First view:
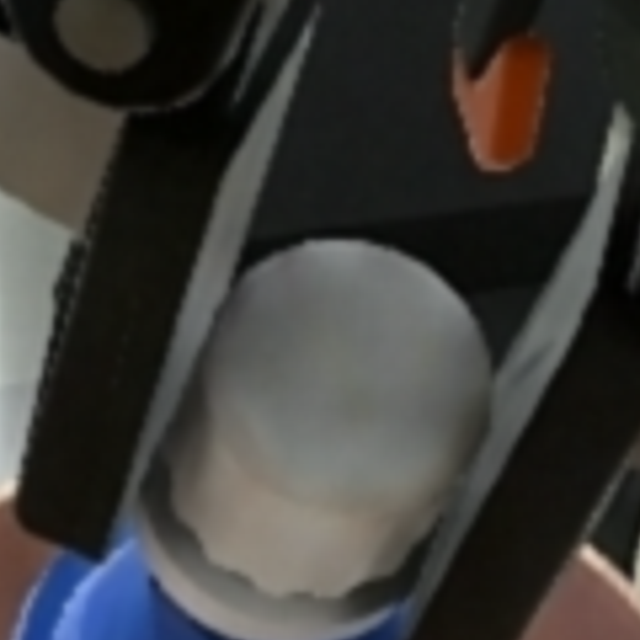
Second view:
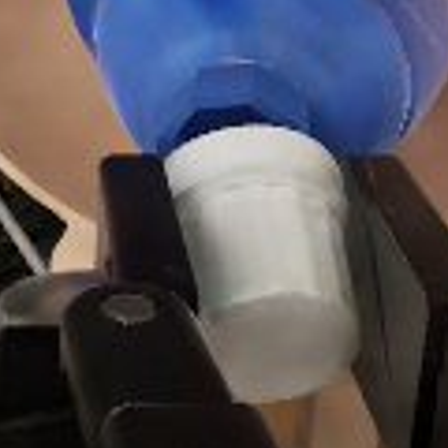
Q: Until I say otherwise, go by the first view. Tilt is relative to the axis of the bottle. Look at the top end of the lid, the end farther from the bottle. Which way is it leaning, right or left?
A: Right
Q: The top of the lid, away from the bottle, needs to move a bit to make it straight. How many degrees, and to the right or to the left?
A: 10° to the left
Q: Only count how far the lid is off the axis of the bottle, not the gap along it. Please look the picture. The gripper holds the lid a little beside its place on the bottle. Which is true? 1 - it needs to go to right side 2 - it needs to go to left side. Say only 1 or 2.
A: 2
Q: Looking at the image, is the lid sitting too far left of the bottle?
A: No
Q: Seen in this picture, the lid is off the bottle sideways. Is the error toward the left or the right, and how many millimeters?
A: Toward the right, 1.5 mm
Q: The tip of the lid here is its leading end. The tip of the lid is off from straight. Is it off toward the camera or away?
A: away
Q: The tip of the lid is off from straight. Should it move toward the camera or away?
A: toward
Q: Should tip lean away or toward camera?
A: toward
